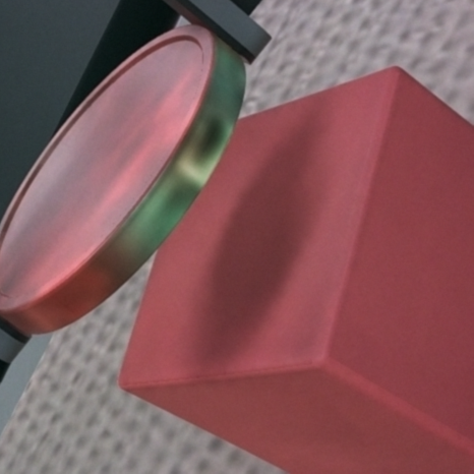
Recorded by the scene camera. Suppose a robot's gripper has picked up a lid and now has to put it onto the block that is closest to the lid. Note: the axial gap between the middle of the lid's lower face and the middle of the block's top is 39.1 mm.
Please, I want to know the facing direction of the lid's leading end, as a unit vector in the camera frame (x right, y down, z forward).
[0.74, 0.57, 0.36]
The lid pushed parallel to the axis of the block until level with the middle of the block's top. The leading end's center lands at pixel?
(263, 271)
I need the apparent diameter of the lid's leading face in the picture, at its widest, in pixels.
352 px
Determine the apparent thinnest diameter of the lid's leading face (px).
116 px
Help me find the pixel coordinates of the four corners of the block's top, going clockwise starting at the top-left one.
(189, 132), (398, 59), (320, 364), (109, 389)
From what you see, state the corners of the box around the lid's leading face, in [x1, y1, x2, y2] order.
[13, 48, 246, 335]
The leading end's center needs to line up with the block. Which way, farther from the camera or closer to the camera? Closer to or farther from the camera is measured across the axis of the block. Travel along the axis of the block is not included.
Farther
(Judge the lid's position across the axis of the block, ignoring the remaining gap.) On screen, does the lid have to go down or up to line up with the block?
Up
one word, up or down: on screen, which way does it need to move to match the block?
up
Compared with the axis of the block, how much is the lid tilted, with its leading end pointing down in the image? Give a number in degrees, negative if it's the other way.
6.3
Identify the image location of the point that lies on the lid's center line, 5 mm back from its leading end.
(106, 173)
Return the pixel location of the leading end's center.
(124, 188)
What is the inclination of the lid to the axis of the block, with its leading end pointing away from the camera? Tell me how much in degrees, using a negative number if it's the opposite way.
-7.3
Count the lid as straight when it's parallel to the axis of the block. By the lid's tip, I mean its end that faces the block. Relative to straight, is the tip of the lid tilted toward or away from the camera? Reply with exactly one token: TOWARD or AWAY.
TOWARD
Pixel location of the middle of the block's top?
(246, 232)
